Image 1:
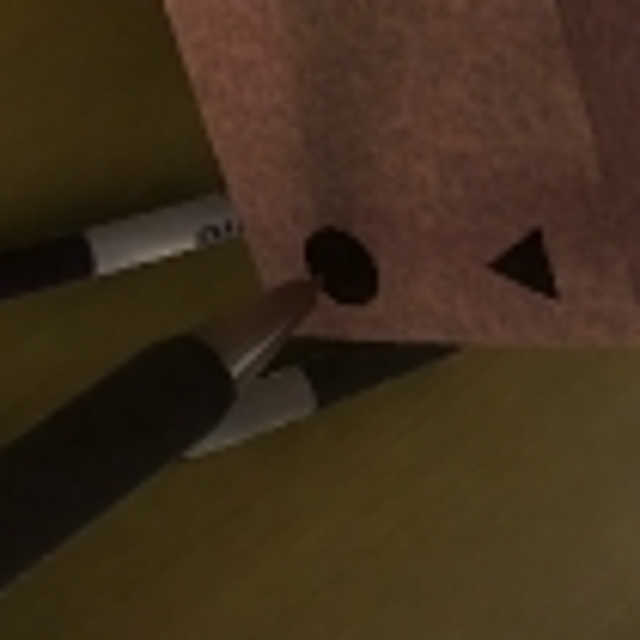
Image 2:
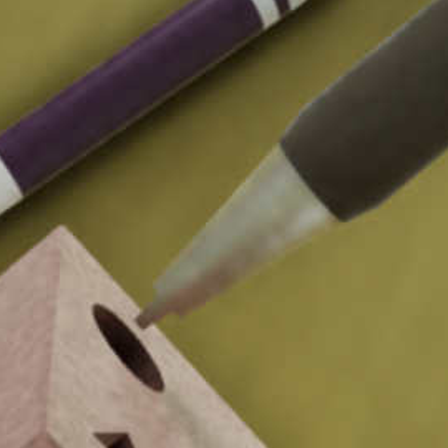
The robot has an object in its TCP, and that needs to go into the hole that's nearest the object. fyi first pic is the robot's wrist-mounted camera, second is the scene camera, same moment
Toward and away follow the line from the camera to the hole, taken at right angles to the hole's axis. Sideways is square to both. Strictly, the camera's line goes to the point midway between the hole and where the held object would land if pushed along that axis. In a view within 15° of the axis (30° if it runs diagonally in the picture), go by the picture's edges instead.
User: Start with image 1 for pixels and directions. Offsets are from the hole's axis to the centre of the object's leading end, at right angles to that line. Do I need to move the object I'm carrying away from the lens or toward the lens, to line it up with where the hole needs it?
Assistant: I need to move it toward the lens.
